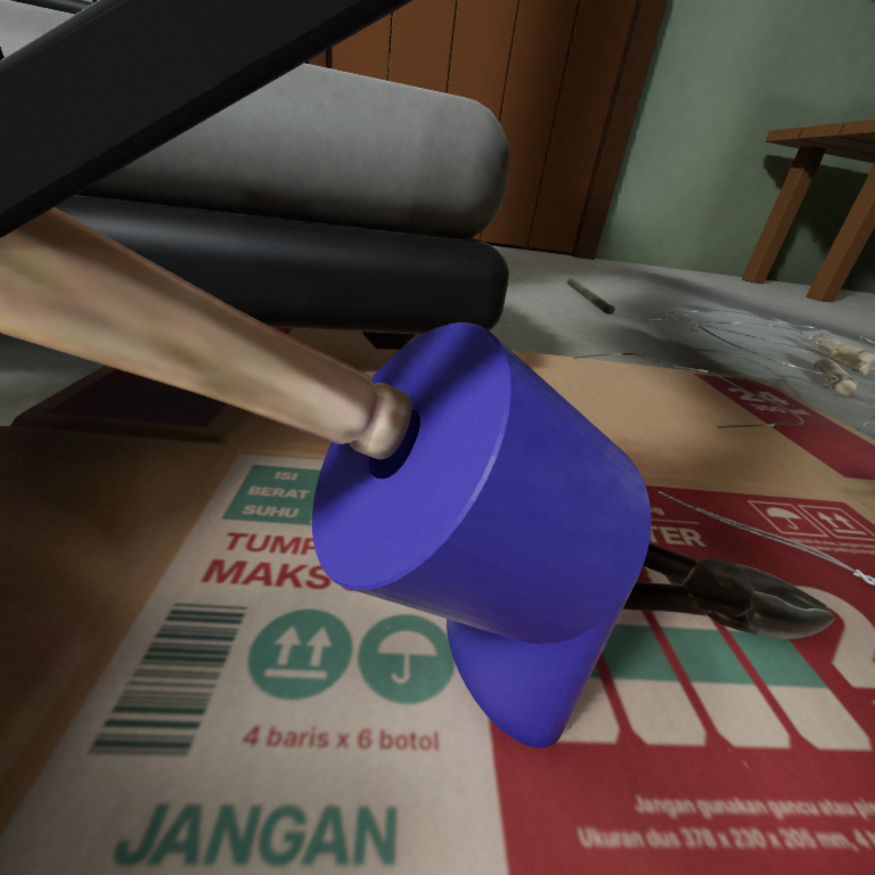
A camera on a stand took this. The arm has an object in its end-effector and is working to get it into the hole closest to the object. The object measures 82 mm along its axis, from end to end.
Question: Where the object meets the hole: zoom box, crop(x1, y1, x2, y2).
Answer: crop(80, 160, 490, 570)
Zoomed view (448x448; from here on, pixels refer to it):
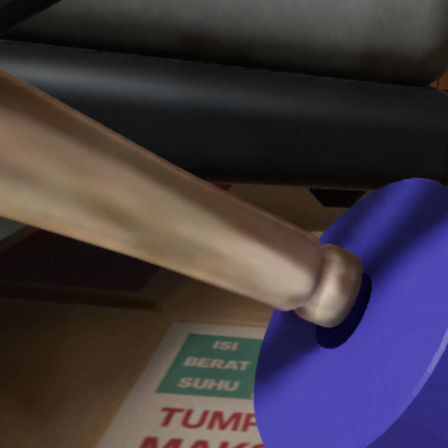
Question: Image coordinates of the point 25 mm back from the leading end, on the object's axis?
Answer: [215, 237]
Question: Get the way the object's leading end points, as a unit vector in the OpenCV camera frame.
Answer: [0.71, 0.31, 0.63]
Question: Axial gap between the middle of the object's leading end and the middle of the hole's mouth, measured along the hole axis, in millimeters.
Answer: 3.0 mm
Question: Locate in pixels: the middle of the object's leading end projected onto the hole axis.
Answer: [330, 302]
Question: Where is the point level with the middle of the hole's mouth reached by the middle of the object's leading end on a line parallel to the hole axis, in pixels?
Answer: [351, 297]
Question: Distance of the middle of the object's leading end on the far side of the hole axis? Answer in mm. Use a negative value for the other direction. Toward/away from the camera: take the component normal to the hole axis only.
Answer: -0.5
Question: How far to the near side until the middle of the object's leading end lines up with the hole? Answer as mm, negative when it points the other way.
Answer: -0.5
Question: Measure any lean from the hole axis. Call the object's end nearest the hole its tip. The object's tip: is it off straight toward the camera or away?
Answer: Away, by 4.8°.
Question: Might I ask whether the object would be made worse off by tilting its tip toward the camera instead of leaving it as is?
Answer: No
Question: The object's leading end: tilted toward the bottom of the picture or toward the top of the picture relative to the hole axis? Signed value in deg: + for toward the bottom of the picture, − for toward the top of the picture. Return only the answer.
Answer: -6.5
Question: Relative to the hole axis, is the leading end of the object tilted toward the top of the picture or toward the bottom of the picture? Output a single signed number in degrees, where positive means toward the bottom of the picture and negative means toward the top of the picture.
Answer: -6.5
